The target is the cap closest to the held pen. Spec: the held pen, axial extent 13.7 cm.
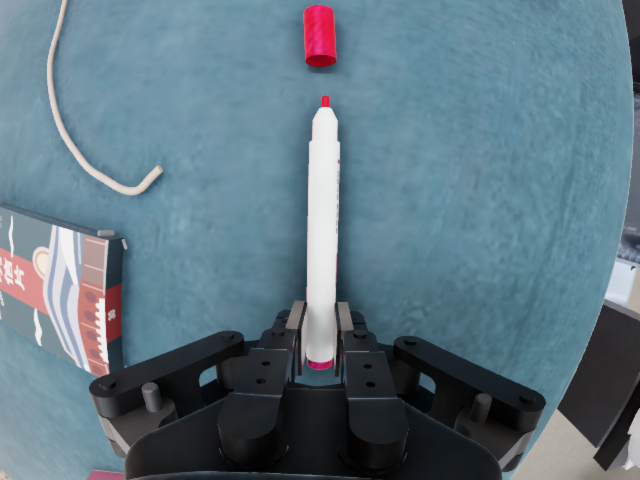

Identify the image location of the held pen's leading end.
(325, 95)

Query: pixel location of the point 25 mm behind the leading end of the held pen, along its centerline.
(324, 144)

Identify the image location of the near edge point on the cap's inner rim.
(320, 55)

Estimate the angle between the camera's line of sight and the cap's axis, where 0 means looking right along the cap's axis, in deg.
65

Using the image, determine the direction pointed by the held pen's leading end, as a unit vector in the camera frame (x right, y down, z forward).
[0.02, -0.99, -0.11]

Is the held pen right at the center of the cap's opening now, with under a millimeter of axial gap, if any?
no

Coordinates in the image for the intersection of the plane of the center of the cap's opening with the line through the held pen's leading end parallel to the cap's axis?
(324, 61)

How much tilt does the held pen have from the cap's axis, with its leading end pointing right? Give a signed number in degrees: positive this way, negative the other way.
3

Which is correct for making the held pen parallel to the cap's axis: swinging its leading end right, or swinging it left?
left

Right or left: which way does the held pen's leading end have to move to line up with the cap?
left

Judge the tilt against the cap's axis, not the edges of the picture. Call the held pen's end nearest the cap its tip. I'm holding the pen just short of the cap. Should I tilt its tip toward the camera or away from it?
Toward the camera.
